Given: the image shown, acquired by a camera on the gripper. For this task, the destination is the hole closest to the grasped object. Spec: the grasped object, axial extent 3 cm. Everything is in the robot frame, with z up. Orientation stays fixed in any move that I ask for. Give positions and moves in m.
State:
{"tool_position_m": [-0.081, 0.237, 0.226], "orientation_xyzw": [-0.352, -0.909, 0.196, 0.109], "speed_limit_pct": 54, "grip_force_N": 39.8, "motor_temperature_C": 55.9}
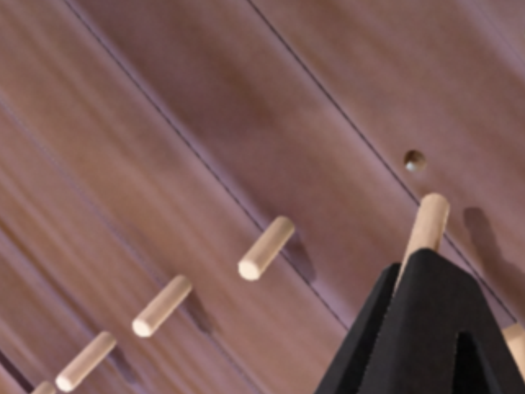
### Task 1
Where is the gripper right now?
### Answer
[-0.081, 0.237, 0.226]

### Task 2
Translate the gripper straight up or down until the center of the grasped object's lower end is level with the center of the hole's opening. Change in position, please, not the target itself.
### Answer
[0.000, 0.000, -0.016]
